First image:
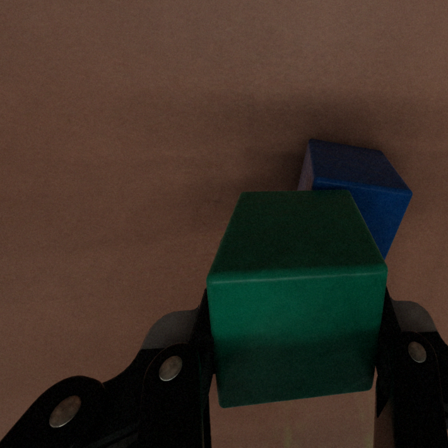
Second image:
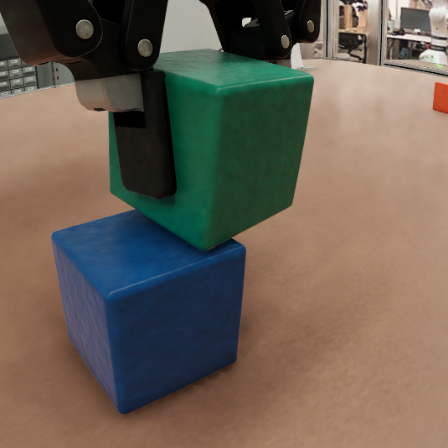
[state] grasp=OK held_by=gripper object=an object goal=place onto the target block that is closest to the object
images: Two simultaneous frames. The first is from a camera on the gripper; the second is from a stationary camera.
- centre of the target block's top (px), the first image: (353, 226)
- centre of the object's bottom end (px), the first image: (295, 236)
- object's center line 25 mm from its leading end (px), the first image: (297, 276)
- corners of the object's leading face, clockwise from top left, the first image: (240, 190), (349, 188), (342, 275), (244, 281)
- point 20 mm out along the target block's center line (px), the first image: (363, 258)
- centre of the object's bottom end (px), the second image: (201, 200)
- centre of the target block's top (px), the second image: (143, 237)
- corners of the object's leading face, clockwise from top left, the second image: (107, 194), (199, 162), (293, 207), (203, 255)
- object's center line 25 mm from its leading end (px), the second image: (207, 136)
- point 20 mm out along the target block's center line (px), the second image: (140, 180)
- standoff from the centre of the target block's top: 4 mm
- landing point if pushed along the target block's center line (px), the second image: (201, 211)
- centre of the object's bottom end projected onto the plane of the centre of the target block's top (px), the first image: (295, 230)
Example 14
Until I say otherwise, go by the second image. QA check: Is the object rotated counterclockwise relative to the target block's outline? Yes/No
Yes
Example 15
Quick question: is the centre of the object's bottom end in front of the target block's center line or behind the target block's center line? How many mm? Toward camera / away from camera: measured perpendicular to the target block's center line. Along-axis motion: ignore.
20 mm behind
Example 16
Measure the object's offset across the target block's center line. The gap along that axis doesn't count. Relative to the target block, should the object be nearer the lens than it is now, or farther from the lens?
Nearer
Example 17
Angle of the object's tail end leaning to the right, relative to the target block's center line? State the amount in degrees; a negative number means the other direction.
4
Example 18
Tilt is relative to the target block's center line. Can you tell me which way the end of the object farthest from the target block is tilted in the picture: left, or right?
Right
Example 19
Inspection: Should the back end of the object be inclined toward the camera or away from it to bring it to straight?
The back end should be inclined 6° away from the camera.
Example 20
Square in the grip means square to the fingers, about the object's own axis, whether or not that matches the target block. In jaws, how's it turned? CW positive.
-3°
